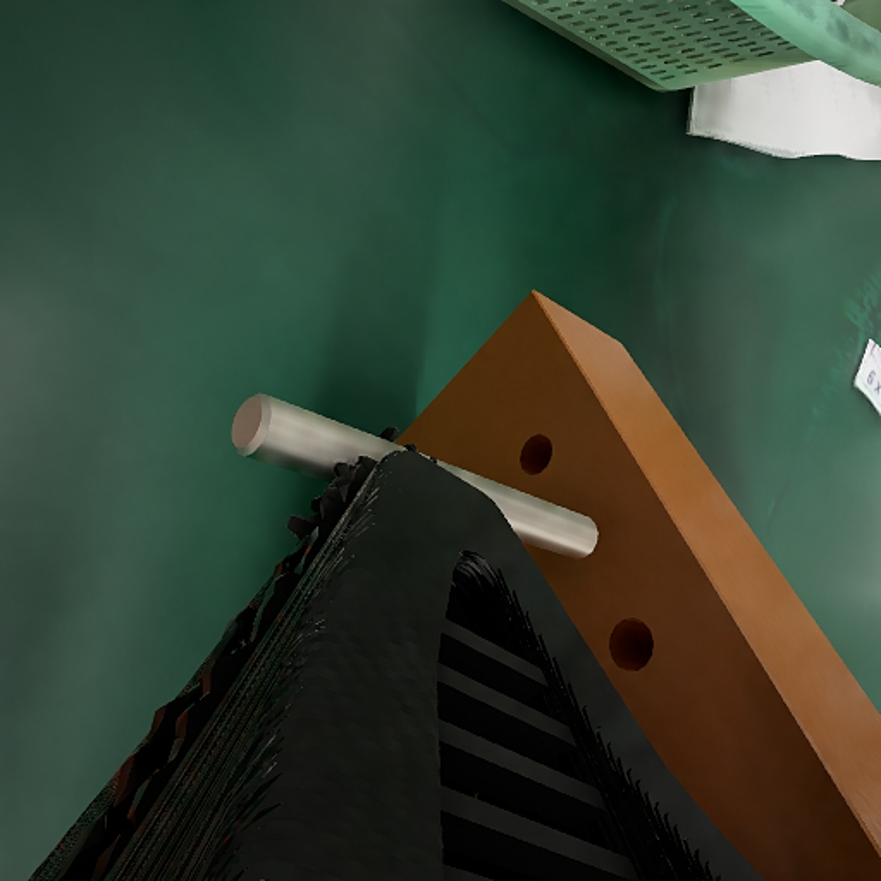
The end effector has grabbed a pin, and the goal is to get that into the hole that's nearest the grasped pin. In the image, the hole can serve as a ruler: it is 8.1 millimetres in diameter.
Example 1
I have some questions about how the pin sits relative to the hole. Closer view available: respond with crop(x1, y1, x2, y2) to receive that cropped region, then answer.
crop(390, 350, 780, 740)
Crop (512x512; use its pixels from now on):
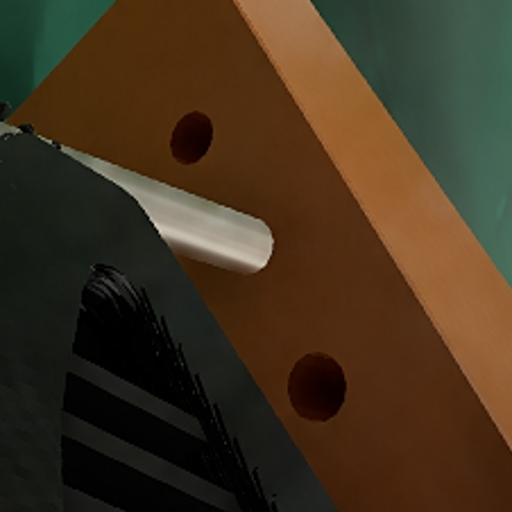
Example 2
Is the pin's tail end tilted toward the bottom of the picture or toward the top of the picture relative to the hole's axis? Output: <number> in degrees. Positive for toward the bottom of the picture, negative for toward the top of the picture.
0
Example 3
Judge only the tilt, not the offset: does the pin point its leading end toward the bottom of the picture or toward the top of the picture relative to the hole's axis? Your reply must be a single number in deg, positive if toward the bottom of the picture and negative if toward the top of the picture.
0
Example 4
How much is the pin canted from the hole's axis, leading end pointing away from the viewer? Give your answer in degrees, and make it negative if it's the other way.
4
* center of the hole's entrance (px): (316, 387)
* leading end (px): (251, 247)
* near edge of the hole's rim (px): (345, 396)
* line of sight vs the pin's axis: 36°
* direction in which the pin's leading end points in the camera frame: [0.69, 0.28, 0.67]
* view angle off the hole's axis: 35°
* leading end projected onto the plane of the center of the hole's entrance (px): (342, 277)
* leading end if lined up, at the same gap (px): (221, 367)
